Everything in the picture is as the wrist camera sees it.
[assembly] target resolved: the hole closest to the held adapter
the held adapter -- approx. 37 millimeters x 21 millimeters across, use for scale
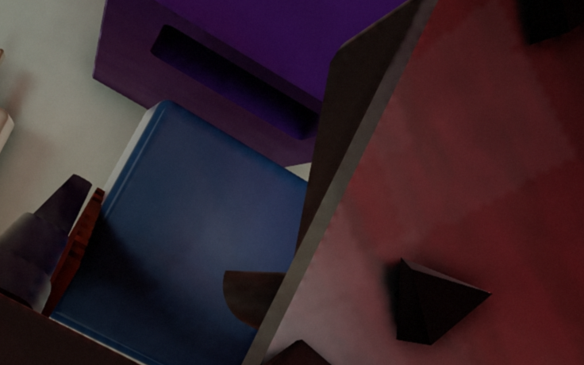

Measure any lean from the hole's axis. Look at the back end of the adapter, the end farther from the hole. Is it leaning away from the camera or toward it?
Away
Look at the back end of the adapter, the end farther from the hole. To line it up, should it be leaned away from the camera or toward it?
Toward it
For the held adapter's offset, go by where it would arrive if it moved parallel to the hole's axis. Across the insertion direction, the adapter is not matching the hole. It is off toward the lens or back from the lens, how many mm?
Toward the lens, 6.0 mm.
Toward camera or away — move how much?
6.0 mm away from the camera.
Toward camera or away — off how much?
6.0 mm toward the camera.
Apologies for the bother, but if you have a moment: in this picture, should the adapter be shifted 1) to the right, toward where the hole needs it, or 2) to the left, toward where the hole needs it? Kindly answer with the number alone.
2
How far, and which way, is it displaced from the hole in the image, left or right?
5.6 mm right
